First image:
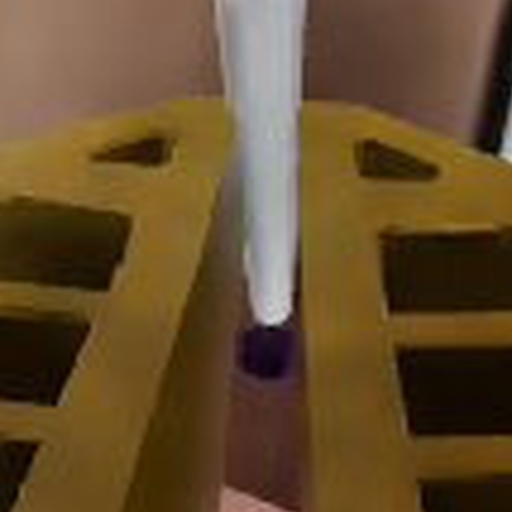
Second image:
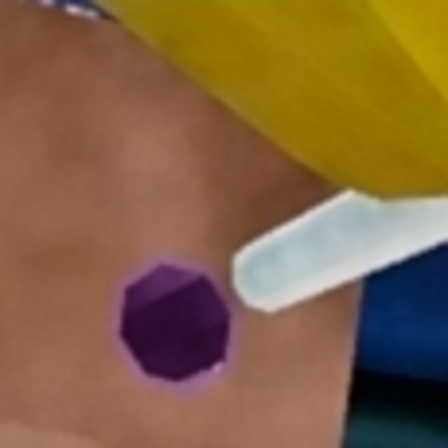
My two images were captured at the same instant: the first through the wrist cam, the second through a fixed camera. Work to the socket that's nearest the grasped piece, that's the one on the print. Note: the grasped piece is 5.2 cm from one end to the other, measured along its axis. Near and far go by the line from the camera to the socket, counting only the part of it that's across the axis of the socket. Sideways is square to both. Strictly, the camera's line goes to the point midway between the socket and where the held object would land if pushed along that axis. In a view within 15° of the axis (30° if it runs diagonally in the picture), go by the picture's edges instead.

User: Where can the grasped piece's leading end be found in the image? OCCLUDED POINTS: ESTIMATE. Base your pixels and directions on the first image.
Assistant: [272, 312]
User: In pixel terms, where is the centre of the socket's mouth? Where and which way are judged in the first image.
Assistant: [268, 351]
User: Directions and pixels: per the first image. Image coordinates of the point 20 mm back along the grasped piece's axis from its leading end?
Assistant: [267, 202]
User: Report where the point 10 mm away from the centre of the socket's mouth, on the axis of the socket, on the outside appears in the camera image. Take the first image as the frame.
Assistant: [277, 306]
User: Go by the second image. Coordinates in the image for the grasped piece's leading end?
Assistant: [255, 280]
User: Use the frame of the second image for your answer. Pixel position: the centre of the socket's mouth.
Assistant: [175, 324]
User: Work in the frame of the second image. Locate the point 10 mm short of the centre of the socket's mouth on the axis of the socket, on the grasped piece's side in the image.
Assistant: [254, 285]
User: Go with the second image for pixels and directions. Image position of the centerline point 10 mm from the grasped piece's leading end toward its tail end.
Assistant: [354, 233]
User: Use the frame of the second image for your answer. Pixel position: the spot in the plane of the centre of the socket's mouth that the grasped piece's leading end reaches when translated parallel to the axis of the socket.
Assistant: [181, 317]
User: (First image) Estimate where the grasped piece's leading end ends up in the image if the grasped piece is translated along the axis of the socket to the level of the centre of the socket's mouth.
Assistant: [264, 354]
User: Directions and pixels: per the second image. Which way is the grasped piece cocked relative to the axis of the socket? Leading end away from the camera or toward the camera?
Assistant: toward
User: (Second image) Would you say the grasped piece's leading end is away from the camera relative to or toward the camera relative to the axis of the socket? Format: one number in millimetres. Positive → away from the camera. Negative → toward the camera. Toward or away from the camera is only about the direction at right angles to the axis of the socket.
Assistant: 0.5
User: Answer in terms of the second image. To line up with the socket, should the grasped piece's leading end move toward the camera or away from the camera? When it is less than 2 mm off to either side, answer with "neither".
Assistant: neither
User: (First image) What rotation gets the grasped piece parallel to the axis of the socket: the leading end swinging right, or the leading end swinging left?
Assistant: left
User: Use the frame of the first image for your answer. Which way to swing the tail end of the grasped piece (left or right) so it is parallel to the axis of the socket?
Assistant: right
